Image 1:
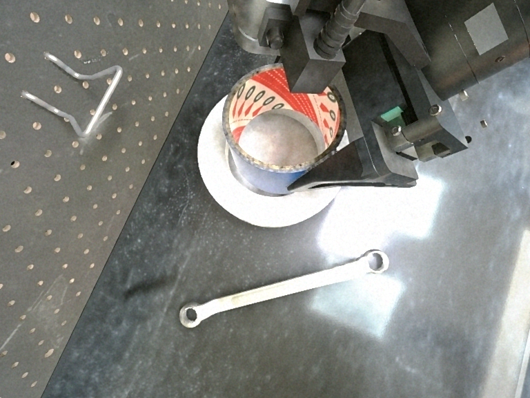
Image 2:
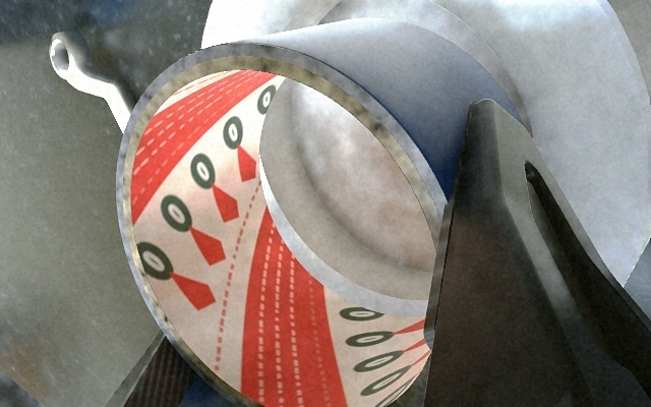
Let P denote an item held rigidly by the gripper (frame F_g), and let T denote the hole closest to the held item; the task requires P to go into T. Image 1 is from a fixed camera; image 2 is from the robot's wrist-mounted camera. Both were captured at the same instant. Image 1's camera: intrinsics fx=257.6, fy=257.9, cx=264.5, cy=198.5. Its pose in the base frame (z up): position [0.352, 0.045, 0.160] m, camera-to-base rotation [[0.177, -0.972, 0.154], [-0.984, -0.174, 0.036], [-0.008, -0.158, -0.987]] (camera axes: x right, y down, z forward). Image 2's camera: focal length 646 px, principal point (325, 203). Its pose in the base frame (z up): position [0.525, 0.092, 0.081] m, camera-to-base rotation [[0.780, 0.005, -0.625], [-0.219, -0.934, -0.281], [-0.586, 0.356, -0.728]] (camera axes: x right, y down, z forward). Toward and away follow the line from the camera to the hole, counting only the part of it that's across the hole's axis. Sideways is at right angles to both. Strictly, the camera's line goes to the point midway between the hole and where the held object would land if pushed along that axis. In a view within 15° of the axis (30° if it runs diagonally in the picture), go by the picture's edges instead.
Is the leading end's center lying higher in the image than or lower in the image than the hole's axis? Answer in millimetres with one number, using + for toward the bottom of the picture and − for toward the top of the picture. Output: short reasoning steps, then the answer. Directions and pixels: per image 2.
Leading end at (375, 186), hole at (377, 155)
Gap along the axis ≈ 5.4 mm
Pushed straight in, it lands at (385, 179)
Its miss has a component of 24.6 px toward the bottom of the picture
Scale that way ≈ 3.81 px/mm
Offset = 24.6 / 3.81 = 6.5 mm
Final answer: 6.5
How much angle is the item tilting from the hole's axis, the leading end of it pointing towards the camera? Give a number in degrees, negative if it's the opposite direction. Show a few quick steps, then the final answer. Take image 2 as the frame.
If it were straight, the item would be seen about 39° from end-on
It's seen about 33° from end-on
Its rear end leans 39 - 33 = 6° nearer to the camera, so its leading end points further from the camera
Final answer: -6
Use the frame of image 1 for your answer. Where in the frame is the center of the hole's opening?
(273, 149)
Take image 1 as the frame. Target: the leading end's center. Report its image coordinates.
(281, 146)
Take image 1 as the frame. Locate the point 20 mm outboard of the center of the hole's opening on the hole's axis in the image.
(274, 140)
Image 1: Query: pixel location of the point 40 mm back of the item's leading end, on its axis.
(283, 121)
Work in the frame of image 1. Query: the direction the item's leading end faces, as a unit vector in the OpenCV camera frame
[0.03, 0.26, 0.97]
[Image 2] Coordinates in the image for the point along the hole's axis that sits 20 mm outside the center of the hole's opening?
(332, 181)
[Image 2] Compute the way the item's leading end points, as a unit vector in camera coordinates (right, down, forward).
[0.52, -0.32, 0.79]
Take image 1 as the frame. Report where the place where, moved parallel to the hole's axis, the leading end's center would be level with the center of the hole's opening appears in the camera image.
(281, 149)
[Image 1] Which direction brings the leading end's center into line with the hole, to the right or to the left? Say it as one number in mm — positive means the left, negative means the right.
6.6
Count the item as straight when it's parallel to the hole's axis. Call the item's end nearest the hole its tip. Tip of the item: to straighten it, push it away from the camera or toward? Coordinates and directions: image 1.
Away
